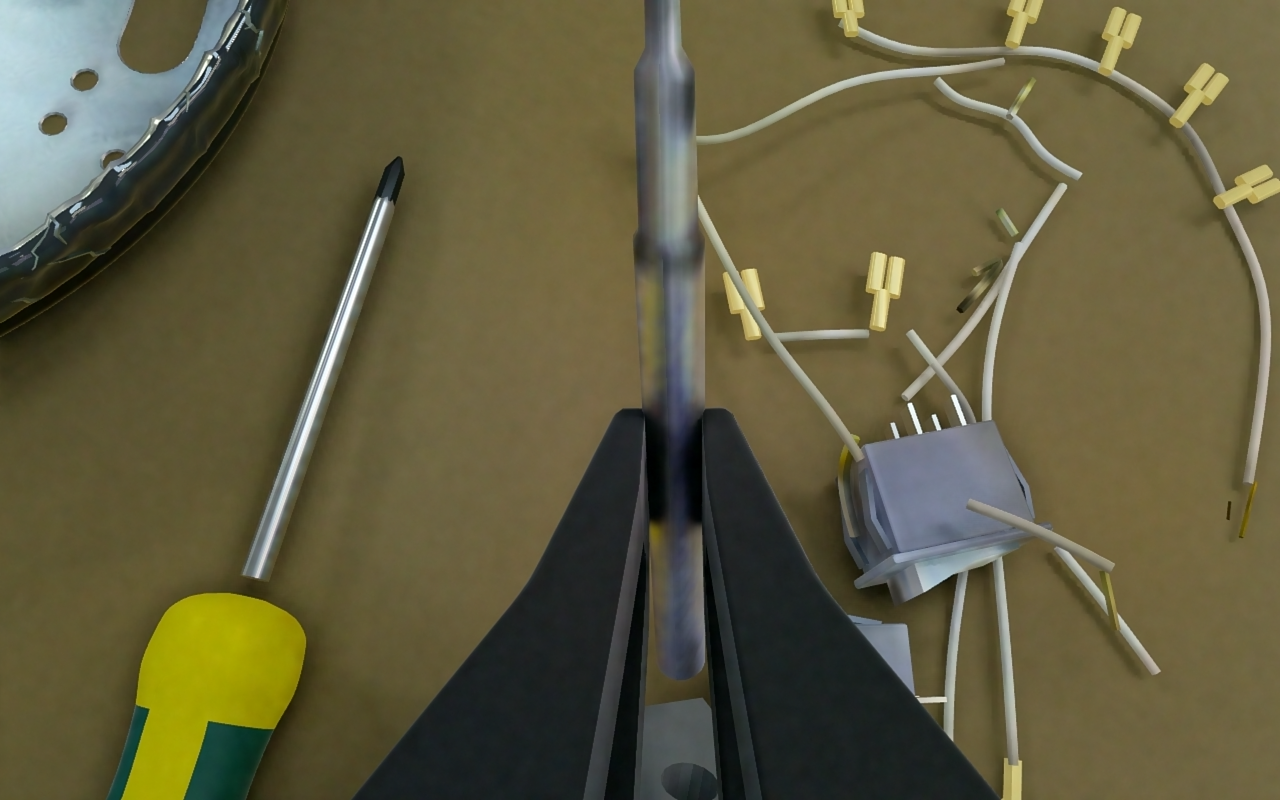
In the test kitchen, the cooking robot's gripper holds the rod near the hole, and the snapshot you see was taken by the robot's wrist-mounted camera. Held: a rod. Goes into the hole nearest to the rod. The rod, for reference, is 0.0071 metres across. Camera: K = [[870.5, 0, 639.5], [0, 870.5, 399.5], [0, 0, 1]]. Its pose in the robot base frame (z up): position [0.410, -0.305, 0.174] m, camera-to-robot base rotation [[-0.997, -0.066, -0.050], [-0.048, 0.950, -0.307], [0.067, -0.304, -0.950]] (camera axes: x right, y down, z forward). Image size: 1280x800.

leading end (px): (680,662)
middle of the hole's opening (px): (690,782)

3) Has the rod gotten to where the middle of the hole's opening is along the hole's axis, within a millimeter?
no
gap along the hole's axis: 12.2 mm
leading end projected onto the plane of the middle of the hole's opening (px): (668,733)
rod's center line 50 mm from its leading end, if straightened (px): (737,330)

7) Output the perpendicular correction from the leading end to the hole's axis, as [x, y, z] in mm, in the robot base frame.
[-2.4, 5.8, 8.4]

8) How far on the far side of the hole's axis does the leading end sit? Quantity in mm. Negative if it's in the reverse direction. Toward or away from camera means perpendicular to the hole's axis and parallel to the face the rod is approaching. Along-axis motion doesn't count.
9.6

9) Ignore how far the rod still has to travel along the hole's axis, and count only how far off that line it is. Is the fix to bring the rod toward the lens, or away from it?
Toward the lens, 9.6 mm.

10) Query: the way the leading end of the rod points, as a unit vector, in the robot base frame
[-0.13, 0.56, -0.82]

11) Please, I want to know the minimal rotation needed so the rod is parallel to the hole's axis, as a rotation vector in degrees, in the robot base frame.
[22, -7, -8]

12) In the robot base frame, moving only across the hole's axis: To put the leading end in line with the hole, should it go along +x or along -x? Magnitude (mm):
-x, 2.4 mm

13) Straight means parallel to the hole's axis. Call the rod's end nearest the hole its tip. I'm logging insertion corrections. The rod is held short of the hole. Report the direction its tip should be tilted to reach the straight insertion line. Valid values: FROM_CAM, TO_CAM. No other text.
TO_CAM

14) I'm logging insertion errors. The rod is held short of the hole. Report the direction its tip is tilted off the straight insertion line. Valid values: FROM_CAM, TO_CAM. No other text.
FROM_CAM
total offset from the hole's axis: 10.5 mm
